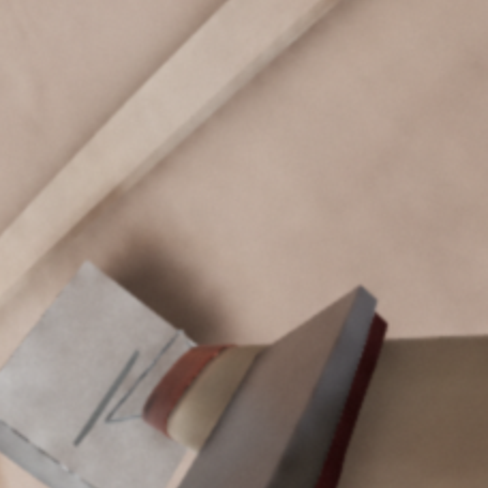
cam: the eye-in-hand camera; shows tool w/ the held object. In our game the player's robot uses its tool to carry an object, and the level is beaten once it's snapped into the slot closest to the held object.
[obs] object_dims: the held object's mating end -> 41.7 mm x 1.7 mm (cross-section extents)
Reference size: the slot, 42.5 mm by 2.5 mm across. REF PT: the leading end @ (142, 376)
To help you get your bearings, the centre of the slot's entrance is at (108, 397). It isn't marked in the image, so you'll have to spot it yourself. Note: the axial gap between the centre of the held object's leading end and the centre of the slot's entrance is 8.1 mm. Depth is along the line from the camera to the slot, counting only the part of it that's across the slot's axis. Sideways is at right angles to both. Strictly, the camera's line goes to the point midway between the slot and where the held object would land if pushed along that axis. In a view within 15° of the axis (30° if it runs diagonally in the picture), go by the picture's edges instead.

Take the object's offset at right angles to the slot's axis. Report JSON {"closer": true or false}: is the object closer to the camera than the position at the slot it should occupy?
{"closer": false}

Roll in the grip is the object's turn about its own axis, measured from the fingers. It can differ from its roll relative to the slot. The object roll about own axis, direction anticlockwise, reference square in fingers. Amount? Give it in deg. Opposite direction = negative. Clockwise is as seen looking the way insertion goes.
-1

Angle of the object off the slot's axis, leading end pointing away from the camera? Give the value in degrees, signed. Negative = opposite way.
16

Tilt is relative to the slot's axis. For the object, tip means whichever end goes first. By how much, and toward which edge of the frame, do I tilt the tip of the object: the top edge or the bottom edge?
8° toward the bottom edge

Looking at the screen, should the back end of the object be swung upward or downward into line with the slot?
upward

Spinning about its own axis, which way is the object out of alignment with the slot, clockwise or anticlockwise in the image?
It's out clockwise.

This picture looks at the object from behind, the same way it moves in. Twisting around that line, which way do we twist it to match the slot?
Counterclockwise.

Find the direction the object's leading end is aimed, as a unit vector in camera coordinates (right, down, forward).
[-0.25, 0.20, 0.95]

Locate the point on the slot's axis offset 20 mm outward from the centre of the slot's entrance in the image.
(127, 387)

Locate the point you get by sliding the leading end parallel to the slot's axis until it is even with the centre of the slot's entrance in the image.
(134, 380)
